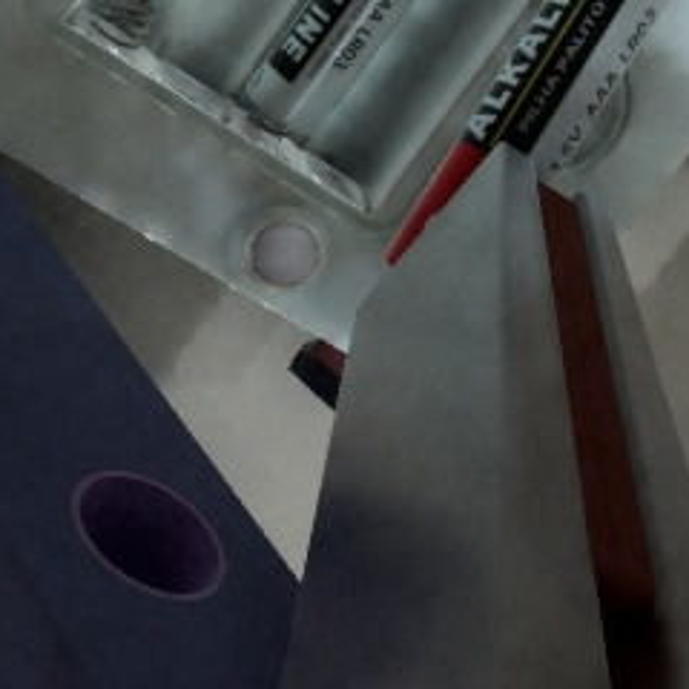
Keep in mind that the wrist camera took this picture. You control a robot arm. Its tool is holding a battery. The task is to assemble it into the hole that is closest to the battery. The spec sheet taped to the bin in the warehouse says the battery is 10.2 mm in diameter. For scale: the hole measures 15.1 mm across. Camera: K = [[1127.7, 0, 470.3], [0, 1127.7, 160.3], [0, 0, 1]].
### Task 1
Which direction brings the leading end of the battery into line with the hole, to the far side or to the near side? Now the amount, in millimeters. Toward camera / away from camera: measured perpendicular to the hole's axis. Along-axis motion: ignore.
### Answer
Near side, 4.1 mm

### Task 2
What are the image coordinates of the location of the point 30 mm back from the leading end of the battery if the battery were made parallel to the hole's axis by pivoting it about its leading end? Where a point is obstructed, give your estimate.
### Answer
(612, 40)

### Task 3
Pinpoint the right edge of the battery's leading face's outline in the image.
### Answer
(464, 327)

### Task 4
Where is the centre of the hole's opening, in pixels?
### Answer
(151, 532)

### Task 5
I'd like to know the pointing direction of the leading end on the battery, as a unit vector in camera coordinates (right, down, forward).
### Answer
[-0.53, 0.84, -0.08]

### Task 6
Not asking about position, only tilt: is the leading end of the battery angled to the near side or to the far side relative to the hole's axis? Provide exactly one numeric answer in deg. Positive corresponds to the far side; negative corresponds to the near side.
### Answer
-13

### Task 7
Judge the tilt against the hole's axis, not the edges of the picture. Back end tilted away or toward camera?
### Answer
away

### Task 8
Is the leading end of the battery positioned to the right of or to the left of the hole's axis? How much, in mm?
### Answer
Right, 7.3 mm

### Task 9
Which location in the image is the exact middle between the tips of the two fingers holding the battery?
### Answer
(479, 268)

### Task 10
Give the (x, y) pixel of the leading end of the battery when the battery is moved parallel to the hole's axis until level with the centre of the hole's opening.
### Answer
(226, 558)

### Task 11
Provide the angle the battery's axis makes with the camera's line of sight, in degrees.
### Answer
87 degrees

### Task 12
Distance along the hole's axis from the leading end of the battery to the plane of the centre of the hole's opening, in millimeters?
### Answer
32.9 mm

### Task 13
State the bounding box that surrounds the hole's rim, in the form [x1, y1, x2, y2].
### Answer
[79, 476, 219, 594]

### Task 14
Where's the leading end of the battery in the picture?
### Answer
(419, 299)

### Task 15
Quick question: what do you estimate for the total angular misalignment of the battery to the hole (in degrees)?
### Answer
14 degrees
